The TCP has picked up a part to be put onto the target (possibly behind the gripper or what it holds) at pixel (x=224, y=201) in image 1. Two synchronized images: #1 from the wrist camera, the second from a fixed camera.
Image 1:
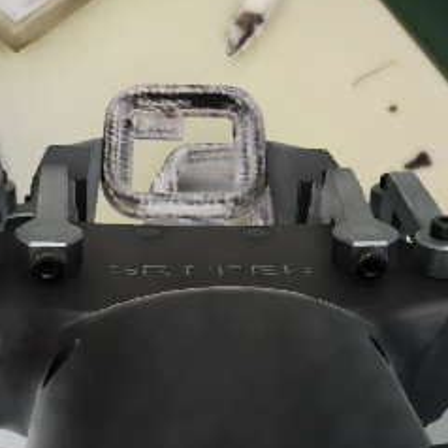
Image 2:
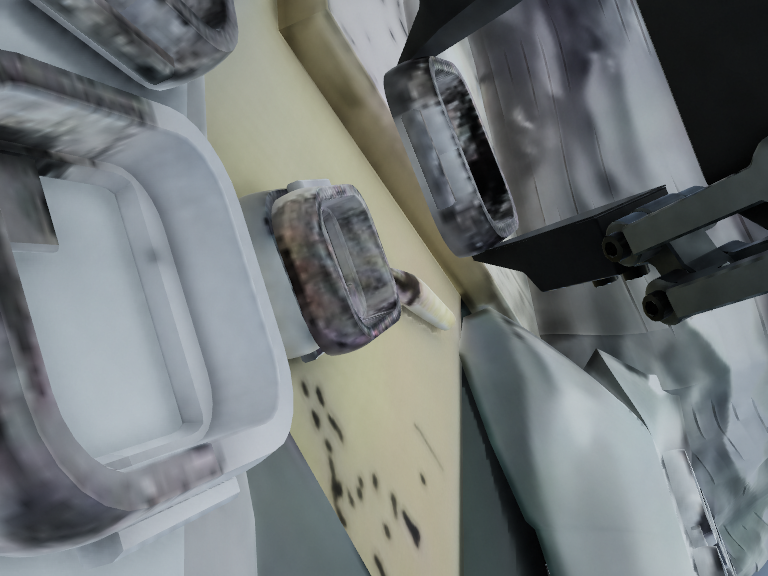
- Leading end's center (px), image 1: [183, 158]
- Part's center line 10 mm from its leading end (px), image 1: [185, 143]
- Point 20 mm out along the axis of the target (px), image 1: [232, 172]
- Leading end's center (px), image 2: [435, 164]
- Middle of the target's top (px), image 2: [362, 257]
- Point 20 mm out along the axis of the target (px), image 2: [432, 232]
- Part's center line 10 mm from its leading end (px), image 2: [470, 148]
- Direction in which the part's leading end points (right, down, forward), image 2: [-0.88, 0.34, 0.34]
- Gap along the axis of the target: 26.6 mm
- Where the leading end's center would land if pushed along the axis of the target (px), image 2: [342, 199]
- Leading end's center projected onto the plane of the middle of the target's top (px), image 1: [177, 197]
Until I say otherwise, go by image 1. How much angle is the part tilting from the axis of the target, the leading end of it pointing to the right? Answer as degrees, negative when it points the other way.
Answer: 1.2
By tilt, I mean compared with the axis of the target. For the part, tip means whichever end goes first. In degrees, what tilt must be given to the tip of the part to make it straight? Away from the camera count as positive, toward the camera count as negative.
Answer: -4.3°
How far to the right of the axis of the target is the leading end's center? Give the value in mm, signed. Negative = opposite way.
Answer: -15.9
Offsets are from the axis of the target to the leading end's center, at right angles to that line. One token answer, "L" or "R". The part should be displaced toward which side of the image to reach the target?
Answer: R
